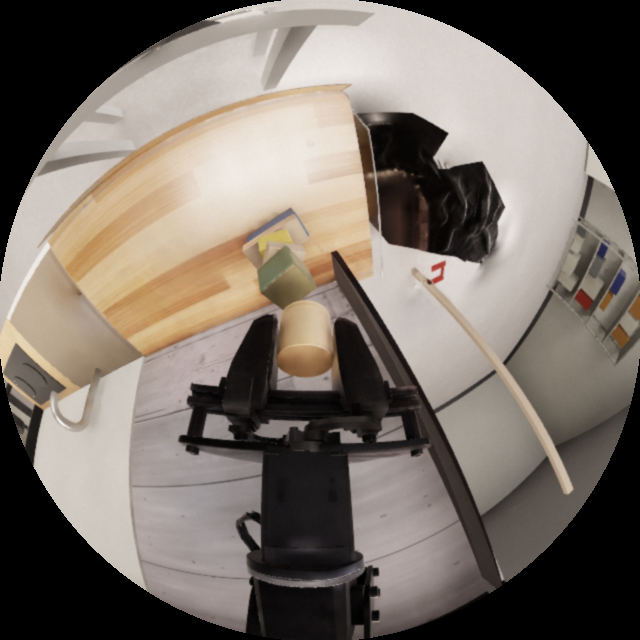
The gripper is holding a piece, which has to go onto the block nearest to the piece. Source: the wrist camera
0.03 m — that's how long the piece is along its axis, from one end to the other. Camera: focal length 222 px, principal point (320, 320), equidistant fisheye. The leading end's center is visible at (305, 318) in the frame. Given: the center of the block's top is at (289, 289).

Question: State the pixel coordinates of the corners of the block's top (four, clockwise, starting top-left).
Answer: (259, 292), (294, 263), (318, 287), (285, 313)
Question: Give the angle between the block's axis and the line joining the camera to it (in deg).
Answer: 37°
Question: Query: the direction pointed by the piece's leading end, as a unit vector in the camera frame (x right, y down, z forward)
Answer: [-0.03, -0.70, 0.71]
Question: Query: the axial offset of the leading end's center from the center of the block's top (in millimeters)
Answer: 30.8 mm
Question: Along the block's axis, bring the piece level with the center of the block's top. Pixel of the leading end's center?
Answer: (294, 288)
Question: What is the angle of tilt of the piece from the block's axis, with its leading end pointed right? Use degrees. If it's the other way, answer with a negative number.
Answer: 15
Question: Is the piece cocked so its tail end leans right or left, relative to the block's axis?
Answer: left
